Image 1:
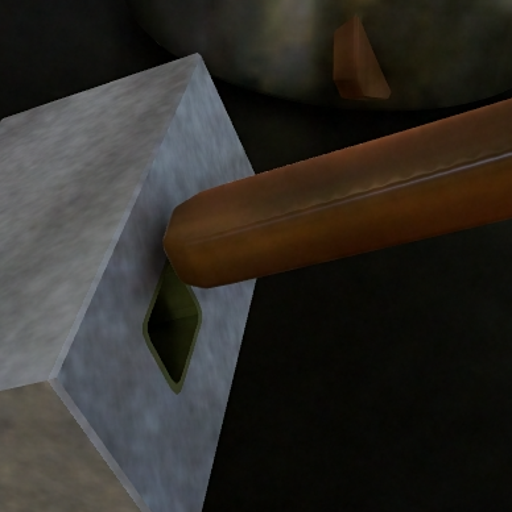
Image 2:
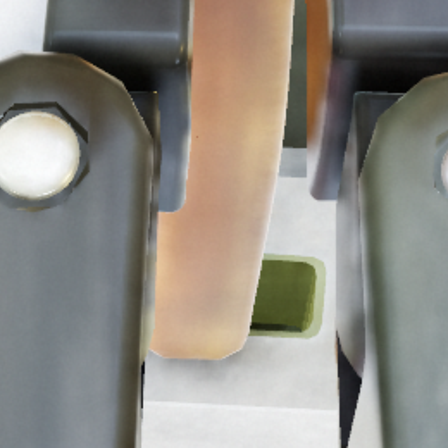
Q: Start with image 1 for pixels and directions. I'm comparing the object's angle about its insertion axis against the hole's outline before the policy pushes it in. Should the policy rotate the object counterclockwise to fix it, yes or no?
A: No.
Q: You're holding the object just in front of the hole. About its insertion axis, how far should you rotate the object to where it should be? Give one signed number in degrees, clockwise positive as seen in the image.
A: +2°
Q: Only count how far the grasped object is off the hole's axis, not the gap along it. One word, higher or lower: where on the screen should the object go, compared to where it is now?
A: lower
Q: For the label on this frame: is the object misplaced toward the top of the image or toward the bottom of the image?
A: Top
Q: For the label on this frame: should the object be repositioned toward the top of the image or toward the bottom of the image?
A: Bottom
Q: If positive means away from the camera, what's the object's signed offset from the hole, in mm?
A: +2.8 mm
